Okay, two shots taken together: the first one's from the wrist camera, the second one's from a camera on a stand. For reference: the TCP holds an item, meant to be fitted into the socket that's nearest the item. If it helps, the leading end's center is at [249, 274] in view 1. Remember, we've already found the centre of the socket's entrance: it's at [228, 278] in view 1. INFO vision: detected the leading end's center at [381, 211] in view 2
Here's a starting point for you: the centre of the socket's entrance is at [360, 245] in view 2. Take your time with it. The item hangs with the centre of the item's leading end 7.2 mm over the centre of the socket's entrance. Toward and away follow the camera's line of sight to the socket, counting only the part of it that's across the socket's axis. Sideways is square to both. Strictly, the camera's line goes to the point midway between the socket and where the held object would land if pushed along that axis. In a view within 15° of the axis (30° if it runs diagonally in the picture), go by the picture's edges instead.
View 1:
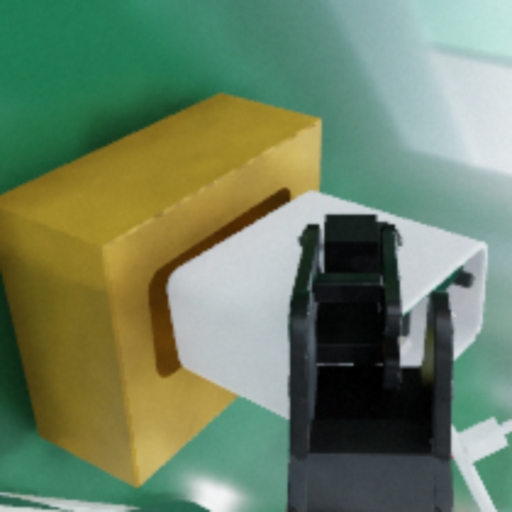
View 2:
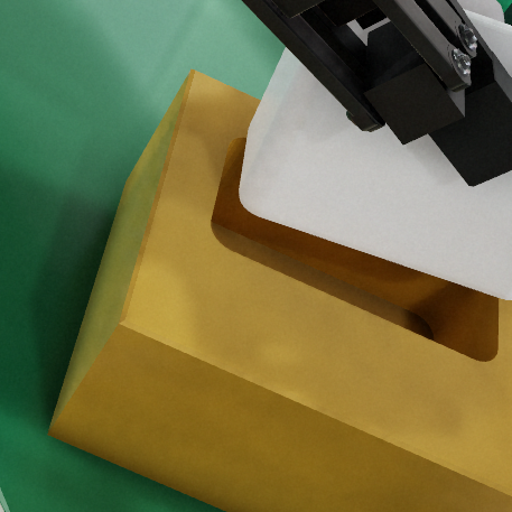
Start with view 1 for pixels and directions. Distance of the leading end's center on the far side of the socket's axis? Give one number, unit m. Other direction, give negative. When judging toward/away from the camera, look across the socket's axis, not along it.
-0.002
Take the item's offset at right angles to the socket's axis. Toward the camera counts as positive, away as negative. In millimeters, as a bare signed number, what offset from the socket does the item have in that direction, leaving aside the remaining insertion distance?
2
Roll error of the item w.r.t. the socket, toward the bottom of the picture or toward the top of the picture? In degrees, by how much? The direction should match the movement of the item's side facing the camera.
1 degree down
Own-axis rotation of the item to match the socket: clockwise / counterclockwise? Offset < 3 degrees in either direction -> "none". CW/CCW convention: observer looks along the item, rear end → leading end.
none
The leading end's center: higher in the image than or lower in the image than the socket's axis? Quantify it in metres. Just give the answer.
0.003 m higher
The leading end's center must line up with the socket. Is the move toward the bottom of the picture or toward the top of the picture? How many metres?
0.003 m down
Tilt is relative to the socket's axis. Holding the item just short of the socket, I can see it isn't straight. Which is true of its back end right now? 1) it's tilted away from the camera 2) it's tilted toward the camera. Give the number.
2
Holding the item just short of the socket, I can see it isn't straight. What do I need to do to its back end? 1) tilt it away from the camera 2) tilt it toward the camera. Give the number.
1
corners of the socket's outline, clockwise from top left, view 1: [145, 277], [291, 182], [291, 278], [158, 385]
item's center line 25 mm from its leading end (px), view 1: [322, 302]
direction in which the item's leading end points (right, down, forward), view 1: [-0.79, -0.31, 0.52]
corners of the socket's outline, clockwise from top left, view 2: [232, 129], [499, 251], [497, 370], [206, 239]
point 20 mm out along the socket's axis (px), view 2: [411, 181]
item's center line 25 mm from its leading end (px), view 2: [435, 117]
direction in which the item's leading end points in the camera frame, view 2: [-0.27, 0.71, 0.65]
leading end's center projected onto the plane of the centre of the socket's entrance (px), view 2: [363, 234]
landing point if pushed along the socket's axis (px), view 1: [228, 266]
